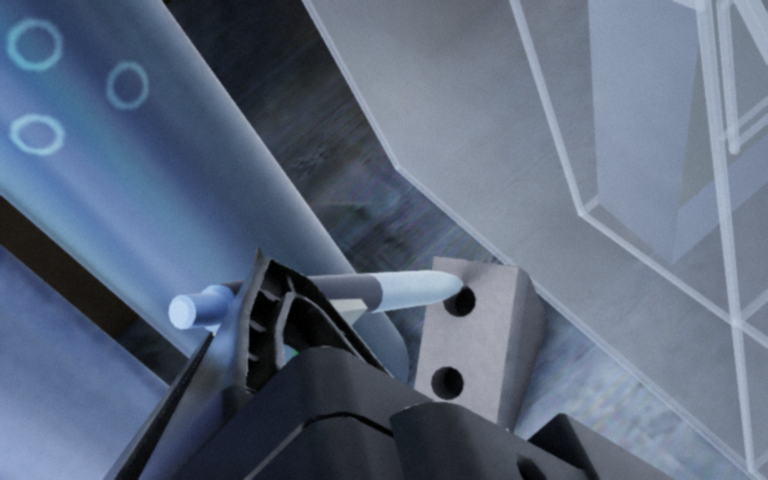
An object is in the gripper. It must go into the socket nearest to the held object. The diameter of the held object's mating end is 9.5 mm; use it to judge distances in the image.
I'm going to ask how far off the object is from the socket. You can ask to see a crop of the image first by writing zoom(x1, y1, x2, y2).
zoom(410, 220, 530, 340)
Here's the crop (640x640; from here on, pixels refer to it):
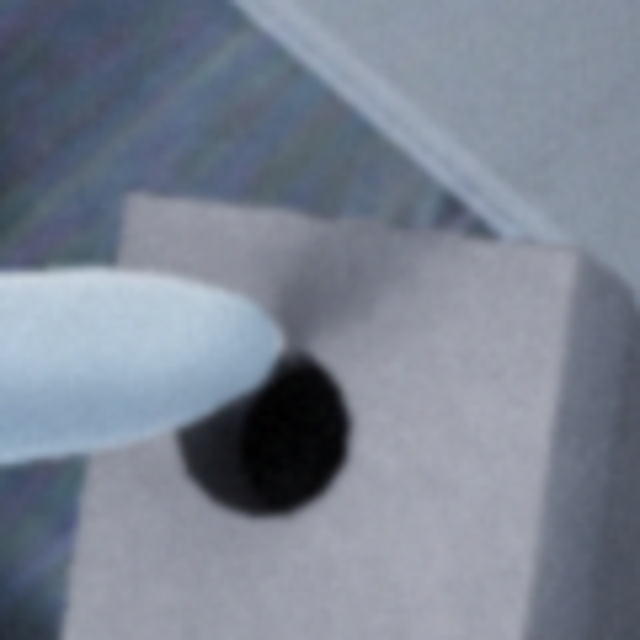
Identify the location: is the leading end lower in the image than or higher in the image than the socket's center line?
higher
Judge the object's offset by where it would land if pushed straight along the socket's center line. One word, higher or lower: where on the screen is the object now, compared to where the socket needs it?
higher
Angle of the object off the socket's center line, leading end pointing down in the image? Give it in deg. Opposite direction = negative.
-6
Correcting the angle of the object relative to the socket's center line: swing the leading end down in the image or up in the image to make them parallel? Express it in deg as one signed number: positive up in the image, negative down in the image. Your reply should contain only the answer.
-6
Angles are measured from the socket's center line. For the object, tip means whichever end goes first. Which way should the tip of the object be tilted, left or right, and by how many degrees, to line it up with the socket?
Left, 9 degrees
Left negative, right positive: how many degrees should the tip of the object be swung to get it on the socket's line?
-9°
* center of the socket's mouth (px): (263, 429)
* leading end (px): (264, 341)
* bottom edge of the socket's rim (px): (264, 518)
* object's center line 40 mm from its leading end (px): (21, 364)
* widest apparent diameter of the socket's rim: 177 px
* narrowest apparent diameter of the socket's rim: 171 px
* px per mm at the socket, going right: 15.3
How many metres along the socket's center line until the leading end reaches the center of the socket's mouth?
Unclear when looking along the axis: roughly 0.0000 to 0.0110 m. A look from the side would settle it.
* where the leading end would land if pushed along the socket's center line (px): (267, 342)
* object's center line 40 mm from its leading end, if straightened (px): (130, 289)
